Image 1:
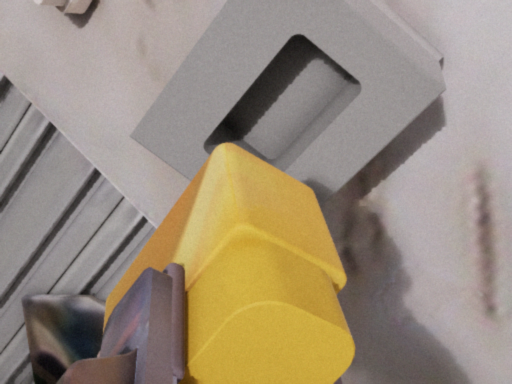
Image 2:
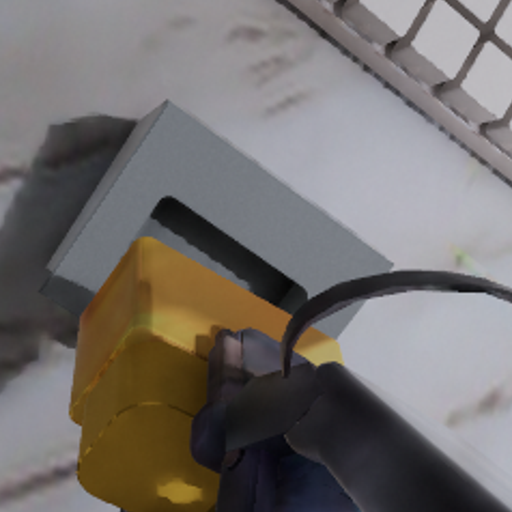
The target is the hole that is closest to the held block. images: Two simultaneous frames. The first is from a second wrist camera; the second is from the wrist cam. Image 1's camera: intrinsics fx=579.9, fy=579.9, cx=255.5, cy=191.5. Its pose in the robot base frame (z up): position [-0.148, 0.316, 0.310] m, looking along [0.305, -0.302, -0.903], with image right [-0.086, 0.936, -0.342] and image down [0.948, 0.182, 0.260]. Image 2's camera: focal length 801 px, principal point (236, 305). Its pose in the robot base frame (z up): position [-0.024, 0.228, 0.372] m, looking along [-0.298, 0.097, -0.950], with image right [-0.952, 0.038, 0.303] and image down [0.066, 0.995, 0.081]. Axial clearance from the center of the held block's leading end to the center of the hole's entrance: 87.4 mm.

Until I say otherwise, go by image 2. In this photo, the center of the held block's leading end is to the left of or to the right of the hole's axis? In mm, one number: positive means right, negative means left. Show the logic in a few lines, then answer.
Leading end at (213, 334), hole at (213, 281)
Gap along the axis ≈ 87.4 mm
Pushed straight in, it lands at (206, 260)
Its miss has a component of 6.9 px left
Scale that way ≈ 2.71 px/mm
Offset = 6.9 / 2.71 = 2.5 mm
Answer: -2.5
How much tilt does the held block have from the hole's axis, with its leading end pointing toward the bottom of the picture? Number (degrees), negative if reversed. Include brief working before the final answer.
Leading end at (213, 334)
10 mm back along its center line: (215, 357)
If it were straight, that would be at (214, 347)
The difference has a component of 11.3 px toward the bottom of the picture
At about 3.74 px/mm, that's 11.3 / 3.74 = 3.0 mm
Its tail end leans asin(3.0 / 10) = 17° that way, so its leading end points toward the top of the picture
Answer: -17
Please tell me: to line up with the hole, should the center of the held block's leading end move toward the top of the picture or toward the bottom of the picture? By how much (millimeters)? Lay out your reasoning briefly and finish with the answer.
Leading end at (213, 334), hole at (213, 281)
Gap along the axis ≈ 87.4 mm
Pushed straight in, it lands at (206, 260)
Its miss has a component of 20.9 px toward the top of the picture
Scale that way ≈ 2.63 px/mm
Offset = 20.9 / 2.63 = 7.9 mm
Answer: 7.9 mm down
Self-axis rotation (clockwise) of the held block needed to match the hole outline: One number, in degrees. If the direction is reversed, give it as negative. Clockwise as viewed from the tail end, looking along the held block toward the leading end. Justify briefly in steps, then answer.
Across its leading end, its midline runs from (106, 278) to (308, 384)
Matched to the hole, that would run from (108, 276) to (306, 386)
So it's rolled about 2° counterclockwise
Answer: 2
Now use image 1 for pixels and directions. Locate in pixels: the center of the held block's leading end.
(207, 250)
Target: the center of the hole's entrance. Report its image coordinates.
(278, 119)
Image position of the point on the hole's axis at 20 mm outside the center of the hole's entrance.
(270, 140)
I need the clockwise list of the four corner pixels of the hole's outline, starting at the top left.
(296, 29), (366, 87), (262, 194), (199, 147)
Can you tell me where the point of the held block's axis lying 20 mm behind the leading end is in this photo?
(212, 297)
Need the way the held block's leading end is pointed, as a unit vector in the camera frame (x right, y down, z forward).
[-0.13, -0.51, 0.85]
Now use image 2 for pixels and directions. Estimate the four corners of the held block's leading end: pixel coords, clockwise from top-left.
(141, 230), (345, 345), (273, 422), (74, 323)
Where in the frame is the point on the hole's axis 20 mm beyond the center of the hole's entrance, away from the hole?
(215, 295)
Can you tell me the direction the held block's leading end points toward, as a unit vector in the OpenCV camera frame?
[-0.07, -0.56, 0.83]
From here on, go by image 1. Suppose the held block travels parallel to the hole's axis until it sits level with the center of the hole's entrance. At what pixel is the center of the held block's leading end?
(258, 122)
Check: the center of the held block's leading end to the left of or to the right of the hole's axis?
Left
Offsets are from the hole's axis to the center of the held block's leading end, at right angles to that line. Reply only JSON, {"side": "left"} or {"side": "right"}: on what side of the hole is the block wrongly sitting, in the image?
{"side": "left"}
